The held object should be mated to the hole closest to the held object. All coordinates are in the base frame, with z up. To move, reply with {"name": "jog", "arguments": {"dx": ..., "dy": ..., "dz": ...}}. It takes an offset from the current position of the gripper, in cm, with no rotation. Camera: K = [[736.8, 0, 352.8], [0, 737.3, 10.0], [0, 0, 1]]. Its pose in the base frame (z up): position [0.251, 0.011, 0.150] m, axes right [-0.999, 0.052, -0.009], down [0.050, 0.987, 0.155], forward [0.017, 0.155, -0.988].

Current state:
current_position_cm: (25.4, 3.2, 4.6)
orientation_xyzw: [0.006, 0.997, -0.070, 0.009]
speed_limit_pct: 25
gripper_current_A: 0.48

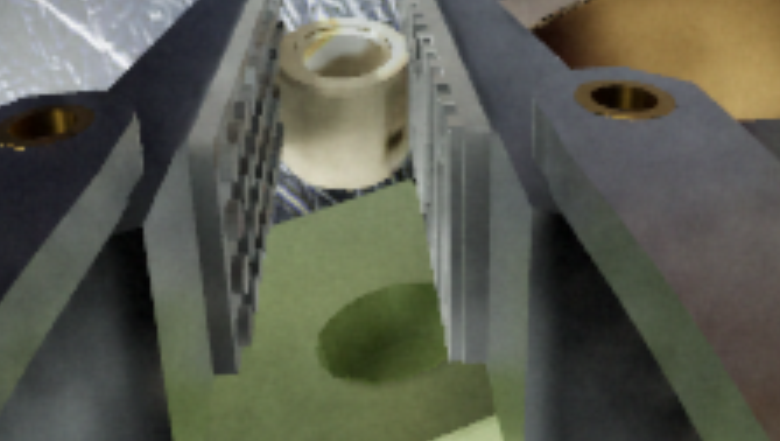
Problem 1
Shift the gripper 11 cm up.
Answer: {"name": "jog", "arguments": {"dx": 0.0, "dy": 0.0, "dz": 11.0}}
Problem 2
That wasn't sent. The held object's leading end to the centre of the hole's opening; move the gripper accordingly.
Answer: {"name": "jog", "arguments": {"dx": -0.6, "dy": 2.6, "dz": 0.5}}
